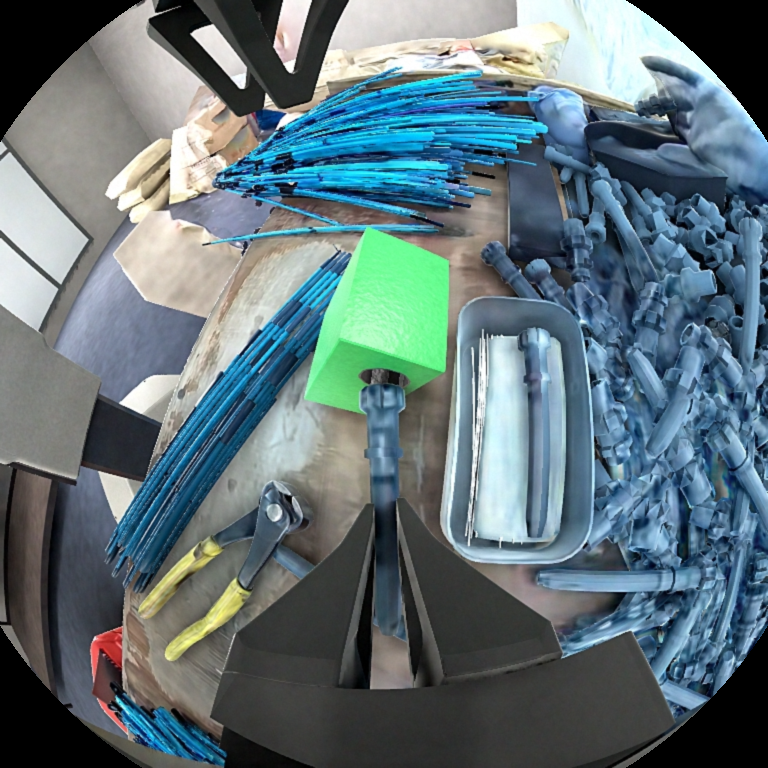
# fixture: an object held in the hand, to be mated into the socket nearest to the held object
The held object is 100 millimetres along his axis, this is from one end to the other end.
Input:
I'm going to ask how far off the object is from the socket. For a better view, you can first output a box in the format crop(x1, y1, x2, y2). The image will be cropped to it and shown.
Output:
crop(280, 320, 490, 530)
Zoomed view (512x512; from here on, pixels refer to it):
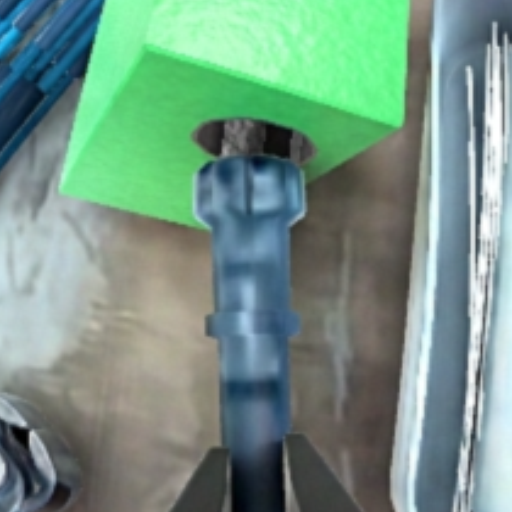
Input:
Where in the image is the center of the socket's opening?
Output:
(254, 145)
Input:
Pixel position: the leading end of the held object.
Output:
(248, 166)
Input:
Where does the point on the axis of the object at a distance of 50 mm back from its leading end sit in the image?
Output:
(257, 480)
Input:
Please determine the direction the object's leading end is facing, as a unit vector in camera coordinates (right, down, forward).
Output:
[-0.03, -0.96, 0.28]
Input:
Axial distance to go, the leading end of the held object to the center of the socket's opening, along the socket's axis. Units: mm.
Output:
2.2 mm
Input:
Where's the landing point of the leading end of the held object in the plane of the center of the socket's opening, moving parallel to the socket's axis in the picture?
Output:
(250, 153)
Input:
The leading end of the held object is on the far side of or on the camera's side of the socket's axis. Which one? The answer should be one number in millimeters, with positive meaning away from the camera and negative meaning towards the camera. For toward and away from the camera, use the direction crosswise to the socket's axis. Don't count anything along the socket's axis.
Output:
4.0
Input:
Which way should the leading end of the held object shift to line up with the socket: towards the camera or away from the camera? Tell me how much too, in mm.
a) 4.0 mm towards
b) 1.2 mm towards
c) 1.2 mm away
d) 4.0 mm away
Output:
a
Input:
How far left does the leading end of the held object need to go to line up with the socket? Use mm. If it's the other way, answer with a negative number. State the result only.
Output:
-0.4
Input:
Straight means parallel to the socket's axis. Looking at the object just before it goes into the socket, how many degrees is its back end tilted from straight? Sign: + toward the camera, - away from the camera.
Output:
-5.3°
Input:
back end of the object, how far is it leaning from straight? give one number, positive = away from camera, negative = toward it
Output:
+5.3°
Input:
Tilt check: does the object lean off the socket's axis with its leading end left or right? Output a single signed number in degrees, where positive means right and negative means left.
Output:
-9.5
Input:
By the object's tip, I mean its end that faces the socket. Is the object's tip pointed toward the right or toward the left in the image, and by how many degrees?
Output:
Toward the left, 9.5°
